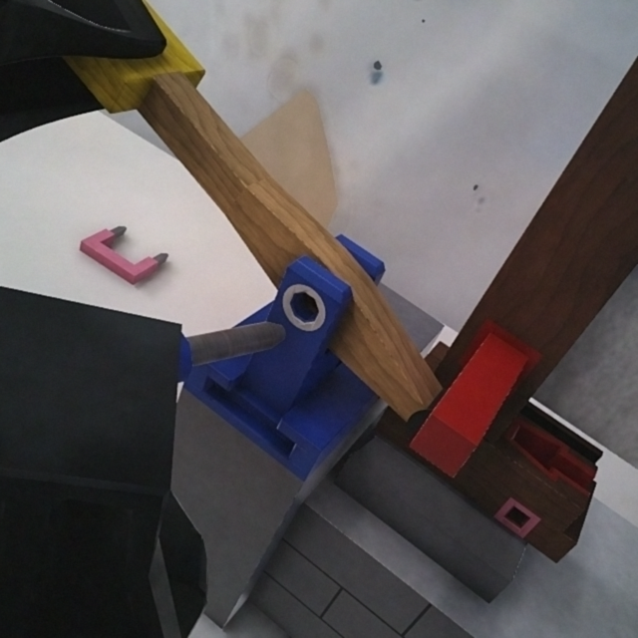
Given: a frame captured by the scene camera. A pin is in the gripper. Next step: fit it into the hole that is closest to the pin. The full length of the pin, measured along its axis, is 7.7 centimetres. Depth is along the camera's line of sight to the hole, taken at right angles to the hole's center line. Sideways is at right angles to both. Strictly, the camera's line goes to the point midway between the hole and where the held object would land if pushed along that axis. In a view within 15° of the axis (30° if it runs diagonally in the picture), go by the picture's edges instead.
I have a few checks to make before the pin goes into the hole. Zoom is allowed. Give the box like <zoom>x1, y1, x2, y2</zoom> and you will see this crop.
<zoom>190, 250, 350, 410</zoom>
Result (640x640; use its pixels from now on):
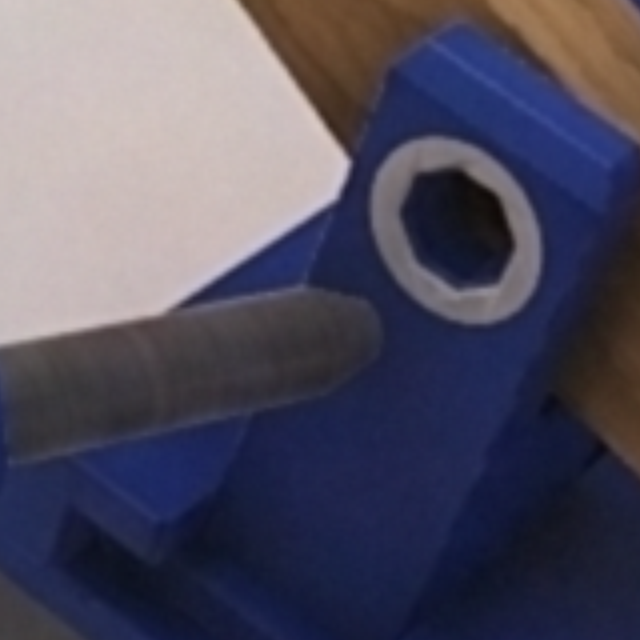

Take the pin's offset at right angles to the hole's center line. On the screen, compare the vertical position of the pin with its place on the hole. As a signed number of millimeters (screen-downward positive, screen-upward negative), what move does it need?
-2.0 mm

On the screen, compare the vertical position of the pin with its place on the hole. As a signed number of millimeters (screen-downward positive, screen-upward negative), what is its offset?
+2.0 mm

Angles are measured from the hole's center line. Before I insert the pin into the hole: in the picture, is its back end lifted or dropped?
Lifted

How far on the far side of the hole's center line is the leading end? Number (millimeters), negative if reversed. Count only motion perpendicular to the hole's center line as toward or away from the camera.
4.1

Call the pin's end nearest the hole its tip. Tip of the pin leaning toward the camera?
Yes

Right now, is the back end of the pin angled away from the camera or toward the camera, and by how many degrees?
Away from the camera, 8 degrees
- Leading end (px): [366, 329]
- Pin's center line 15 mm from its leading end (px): [196, 365]
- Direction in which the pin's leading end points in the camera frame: [0.75, -0.15, 0.64]
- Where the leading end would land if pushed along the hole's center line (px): [438, 276]
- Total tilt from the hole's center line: 21°
